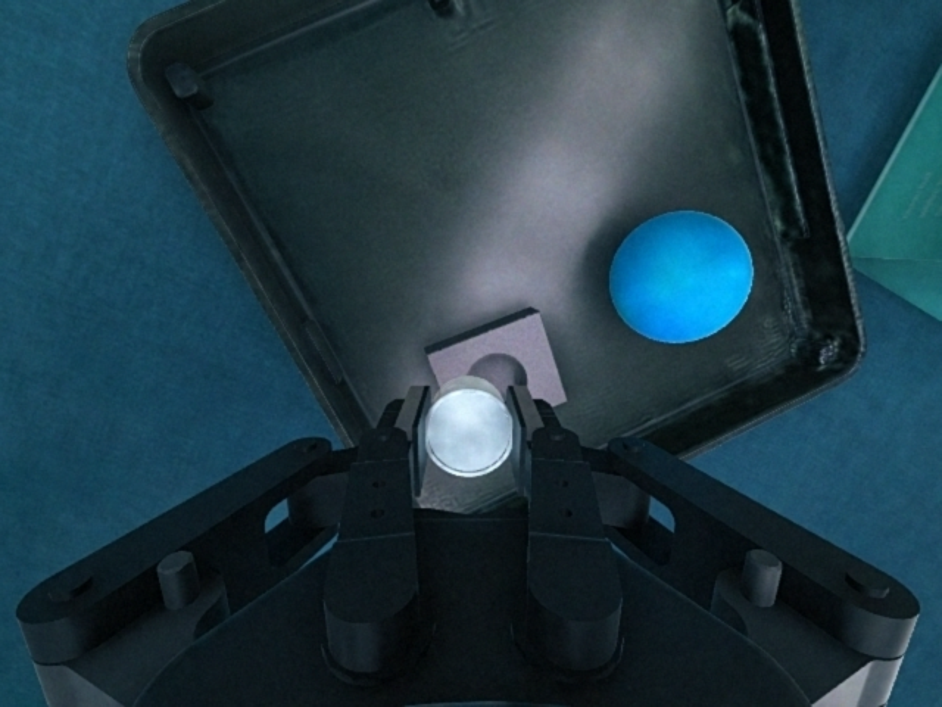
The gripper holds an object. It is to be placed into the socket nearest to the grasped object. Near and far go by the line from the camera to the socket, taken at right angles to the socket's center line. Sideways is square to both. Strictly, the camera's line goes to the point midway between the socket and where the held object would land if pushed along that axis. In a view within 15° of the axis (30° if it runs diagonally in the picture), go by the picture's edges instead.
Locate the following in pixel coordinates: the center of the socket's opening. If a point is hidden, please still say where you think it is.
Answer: (496, 384)
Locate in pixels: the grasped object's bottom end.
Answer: (468, 411)
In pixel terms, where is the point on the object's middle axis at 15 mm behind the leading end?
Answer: (468, 424)
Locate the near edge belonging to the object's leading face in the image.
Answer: (449, 380)
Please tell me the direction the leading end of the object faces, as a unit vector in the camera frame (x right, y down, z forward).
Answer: [-0.02, -0.18, 0.98]
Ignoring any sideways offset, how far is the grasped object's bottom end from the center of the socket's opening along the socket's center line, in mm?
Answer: 65.3 mm
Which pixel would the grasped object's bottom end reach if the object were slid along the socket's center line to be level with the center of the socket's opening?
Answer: (449, 367)
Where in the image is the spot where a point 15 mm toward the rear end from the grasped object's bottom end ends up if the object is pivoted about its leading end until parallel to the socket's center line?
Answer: (474, 426)
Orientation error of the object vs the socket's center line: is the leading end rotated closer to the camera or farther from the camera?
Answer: Farther
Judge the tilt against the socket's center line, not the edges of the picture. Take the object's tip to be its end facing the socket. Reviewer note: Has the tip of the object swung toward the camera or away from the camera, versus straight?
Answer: The tip has swung 6.6° away from the camera.
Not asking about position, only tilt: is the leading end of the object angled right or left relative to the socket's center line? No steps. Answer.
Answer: Right
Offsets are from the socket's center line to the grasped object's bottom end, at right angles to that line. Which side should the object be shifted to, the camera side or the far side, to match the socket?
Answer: The far side, 21.7 mm.
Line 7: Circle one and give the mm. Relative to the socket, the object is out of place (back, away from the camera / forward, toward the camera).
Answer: Forward, toward the camera, 21.7 mm
